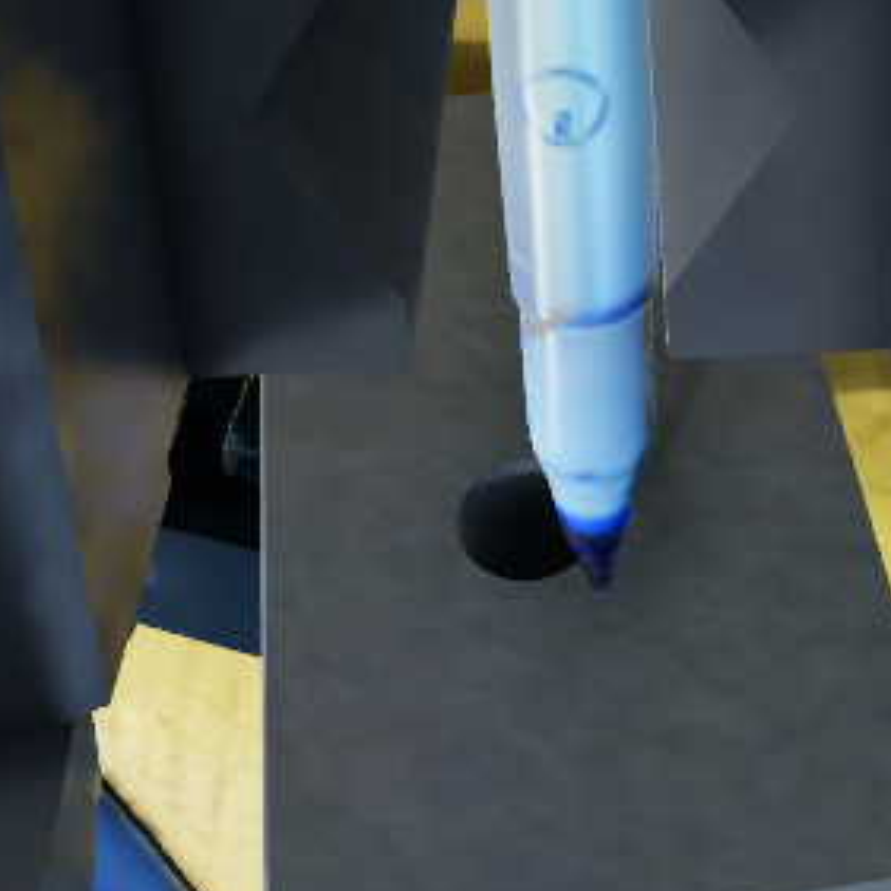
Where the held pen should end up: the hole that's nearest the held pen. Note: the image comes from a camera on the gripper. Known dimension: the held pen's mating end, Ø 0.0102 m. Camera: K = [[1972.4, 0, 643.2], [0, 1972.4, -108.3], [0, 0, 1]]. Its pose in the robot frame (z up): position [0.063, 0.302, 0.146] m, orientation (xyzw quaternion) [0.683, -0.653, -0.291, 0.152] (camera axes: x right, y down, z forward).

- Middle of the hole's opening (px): (528, 518)
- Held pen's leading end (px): (600, 594)
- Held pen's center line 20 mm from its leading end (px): (590, 379)
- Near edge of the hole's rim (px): (532, 580)
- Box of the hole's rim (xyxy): [456, 459, 599, 580]
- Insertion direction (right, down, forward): [0.02, 0.80, 0.60]
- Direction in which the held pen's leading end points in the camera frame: [0.03, 0.90, 0.43]
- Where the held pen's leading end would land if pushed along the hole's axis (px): (601, 607)
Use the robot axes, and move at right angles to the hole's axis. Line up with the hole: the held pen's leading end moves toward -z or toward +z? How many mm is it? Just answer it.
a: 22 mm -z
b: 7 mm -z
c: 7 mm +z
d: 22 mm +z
b
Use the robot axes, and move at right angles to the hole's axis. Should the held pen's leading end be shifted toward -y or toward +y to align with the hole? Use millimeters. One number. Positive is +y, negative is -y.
7
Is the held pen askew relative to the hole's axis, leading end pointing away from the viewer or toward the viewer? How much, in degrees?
Toward, 11°
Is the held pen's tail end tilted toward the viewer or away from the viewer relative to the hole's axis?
Away
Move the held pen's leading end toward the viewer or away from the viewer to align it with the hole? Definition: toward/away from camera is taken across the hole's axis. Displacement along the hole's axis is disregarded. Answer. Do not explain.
Away
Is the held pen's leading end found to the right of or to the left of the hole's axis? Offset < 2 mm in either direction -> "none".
Right
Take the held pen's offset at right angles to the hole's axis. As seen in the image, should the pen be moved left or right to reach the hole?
Left
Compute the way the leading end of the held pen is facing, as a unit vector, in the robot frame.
[-0.98, -0.05, 0.19]
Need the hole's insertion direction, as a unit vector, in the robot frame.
[-1.00, 0.00, 0.00]
